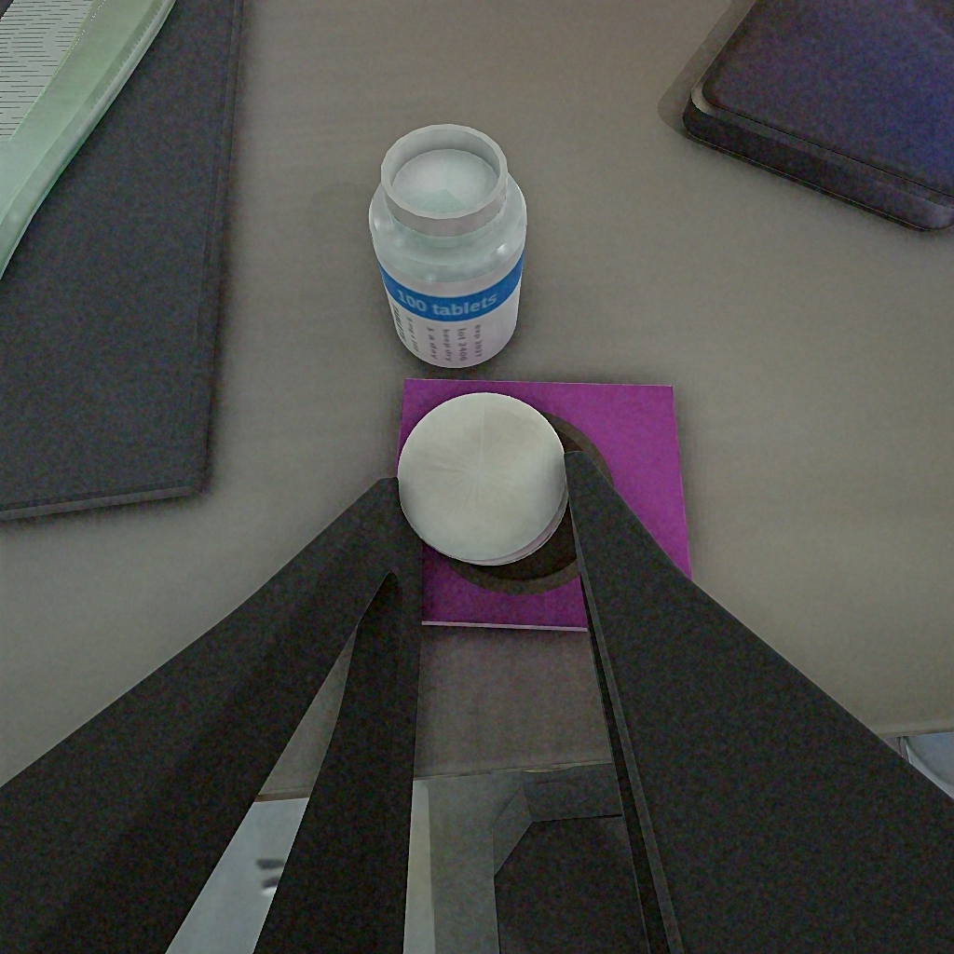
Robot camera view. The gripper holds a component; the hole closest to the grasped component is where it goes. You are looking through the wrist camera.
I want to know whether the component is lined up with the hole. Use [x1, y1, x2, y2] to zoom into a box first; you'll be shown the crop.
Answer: [280, 310, 690, 720]
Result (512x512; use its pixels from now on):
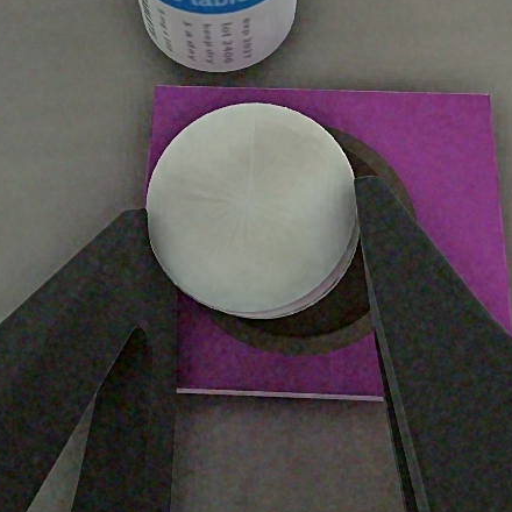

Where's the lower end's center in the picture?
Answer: (261, 220)

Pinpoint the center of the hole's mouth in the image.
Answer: (296, 231)

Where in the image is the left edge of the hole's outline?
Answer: (192, 219)

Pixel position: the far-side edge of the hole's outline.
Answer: (305, 136)

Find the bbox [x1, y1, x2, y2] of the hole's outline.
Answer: [191, 136, 401, 337]

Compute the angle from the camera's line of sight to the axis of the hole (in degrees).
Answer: 17

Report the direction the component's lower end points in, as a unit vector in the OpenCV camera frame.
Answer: [0.17, 0.19, 0.97]

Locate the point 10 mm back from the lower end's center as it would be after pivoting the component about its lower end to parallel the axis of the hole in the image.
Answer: (262, 195)

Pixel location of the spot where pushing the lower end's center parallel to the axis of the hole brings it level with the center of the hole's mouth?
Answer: (261, 226)

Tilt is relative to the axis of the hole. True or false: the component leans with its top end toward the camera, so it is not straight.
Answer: True

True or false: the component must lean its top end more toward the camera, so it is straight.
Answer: False

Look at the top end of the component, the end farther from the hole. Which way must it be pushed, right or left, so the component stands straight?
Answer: Right

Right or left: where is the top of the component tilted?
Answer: left
